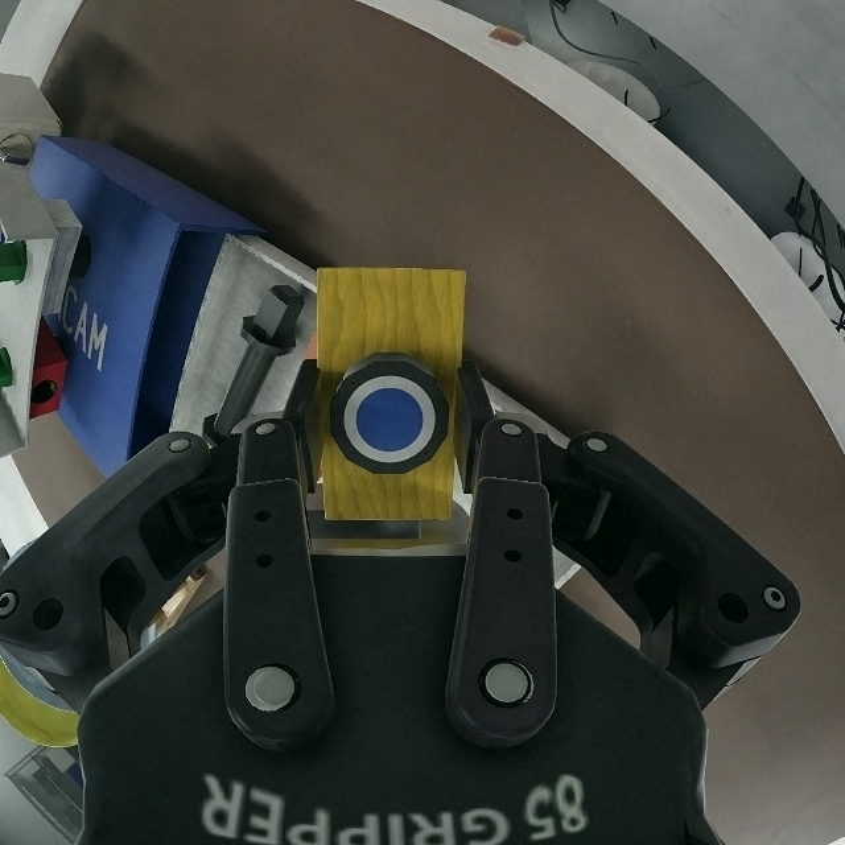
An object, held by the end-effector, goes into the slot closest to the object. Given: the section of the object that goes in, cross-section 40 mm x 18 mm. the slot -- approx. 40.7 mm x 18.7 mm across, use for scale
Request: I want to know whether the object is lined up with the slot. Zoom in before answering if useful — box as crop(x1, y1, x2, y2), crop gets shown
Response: crop(130, 240, 560, 670)
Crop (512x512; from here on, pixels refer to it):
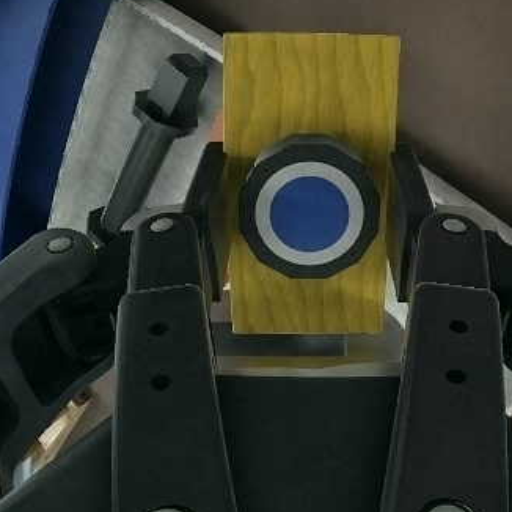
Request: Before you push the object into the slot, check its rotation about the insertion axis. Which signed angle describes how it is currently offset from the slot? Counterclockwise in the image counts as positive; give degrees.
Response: +3°
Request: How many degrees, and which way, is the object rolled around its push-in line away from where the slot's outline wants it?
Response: 3° counterclockwise.
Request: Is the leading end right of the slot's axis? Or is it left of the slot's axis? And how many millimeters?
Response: right, 9.5 mm
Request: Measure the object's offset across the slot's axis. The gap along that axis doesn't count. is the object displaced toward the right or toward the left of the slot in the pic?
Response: toward the right
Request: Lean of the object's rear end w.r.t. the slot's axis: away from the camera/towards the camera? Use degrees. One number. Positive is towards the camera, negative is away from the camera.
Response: 1
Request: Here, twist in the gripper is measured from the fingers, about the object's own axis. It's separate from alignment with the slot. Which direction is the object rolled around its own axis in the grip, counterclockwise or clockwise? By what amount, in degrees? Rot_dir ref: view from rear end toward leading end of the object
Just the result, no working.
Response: counterclockwise, 1 degree
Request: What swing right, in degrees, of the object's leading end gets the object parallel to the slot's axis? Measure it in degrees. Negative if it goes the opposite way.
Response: 1
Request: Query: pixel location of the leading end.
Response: (307, 317)
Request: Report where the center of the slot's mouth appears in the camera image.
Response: (274, 338)
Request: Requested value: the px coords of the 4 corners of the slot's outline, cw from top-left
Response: (211, 321), (345, 322), (347, 356), (197, 354)
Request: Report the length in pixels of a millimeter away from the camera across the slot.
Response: 1.8
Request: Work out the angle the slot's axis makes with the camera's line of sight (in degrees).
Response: 59 degrees
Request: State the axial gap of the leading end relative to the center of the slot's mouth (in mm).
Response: 6.0 mm
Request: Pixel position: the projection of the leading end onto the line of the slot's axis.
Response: (273, 320)
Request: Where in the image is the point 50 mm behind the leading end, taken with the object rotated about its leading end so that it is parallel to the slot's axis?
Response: (304, 138)
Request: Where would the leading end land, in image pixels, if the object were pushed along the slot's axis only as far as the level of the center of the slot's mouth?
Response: (307, 336)
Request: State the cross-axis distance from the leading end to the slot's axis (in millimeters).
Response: 9.6 mm
